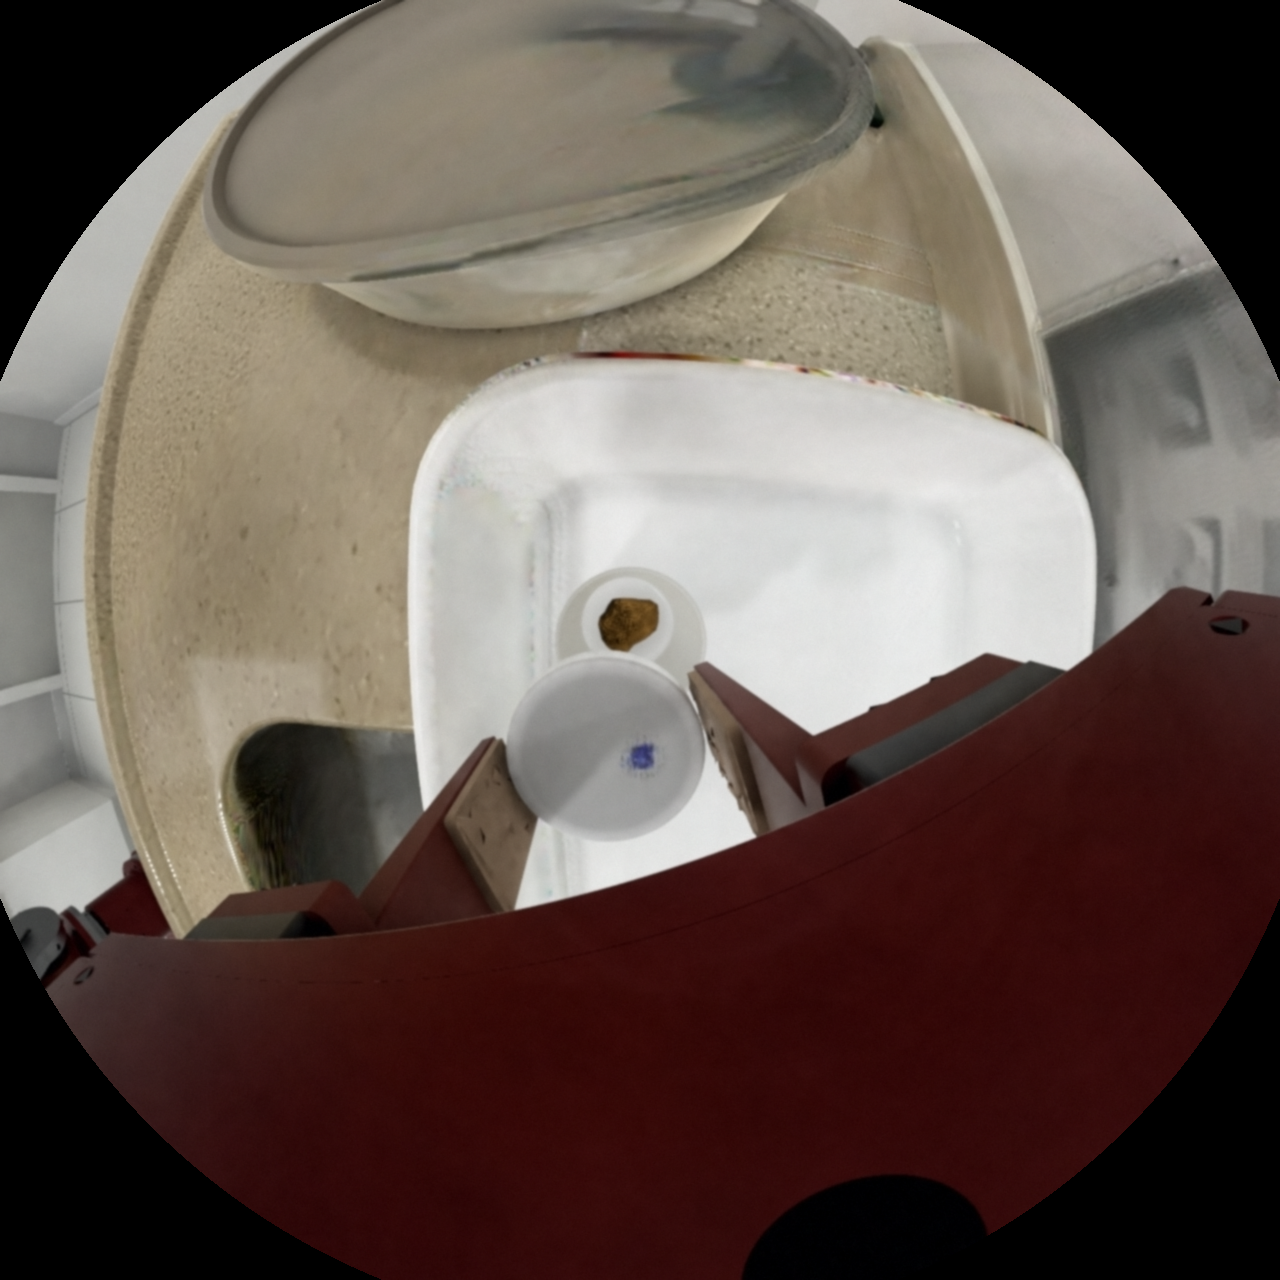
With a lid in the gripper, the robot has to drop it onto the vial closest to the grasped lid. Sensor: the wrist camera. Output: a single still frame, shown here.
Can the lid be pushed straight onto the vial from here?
No. Shift the lid 6 mm to the right and 20 mm toward the top of the picture. Then guide it straight on.

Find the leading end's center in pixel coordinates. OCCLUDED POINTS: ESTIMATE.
x=606, y=743

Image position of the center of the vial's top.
x=631, y=644

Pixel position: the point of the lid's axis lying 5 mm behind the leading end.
x=605, y=751

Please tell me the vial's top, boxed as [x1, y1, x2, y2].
[554, 566, 707, 718]

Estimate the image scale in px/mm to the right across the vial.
3.9

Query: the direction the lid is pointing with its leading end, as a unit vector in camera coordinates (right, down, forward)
[-0.05, -0.13, 0.99]

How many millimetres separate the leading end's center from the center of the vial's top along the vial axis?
Hard to tell when looking along the axis: about 8 to 21 mm. A look from the side would settle it.

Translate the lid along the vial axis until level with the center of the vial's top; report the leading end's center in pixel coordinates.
x=607, y=720
